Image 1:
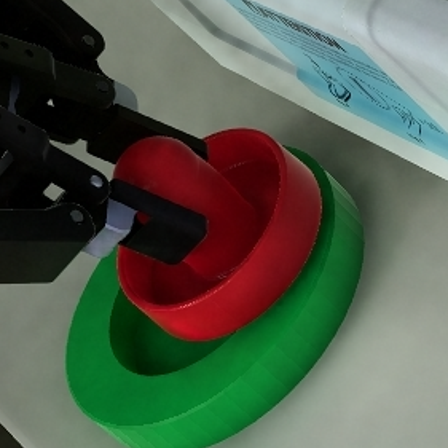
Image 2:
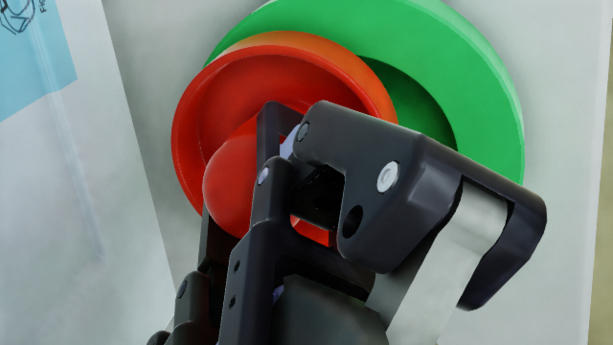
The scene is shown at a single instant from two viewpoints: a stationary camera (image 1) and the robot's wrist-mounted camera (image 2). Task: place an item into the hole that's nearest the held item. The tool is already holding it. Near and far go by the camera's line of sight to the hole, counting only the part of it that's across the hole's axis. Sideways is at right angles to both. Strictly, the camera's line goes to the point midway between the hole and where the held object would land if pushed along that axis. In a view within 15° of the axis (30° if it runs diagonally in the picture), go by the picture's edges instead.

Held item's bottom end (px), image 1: (235, 248)
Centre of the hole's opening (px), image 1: (194, 281)
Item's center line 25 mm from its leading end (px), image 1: (191, 210)
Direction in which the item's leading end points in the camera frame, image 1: [0.60, 0.53, 0.60]
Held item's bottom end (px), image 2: (292, 137)
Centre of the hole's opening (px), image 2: (345, 161)
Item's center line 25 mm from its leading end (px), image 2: (273, 164)
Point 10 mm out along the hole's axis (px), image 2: (339, 174)
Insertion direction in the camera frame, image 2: [0.26, -0.44, 0.86]
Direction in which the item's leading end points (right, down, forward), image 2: [0.23, -0.39, 0.89]
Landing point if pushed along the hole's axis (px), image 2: (294, 134)
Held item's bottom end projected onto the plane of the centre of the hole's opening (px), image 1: (240, 253)

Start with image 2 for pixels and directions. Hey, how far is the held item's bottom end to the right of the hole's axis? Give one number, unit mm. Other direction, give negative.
-20

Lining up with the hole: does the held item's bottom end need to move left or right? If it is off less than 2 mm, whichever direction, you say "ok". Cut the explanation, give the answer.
Right

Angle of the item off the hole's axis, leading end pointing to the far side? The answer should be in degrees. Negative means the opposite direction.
4.0

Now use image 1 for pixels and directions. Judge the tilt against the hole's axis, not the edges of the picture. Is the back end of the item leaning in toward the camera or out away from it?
toward

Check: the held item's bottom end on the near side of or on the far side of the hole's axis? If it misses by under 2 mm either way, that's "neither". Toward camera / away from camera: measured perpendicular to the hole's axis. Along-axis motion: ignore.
Near side

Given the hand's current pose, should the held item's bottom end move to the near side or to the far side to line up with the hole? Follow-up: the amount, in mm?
9 mm to the far side
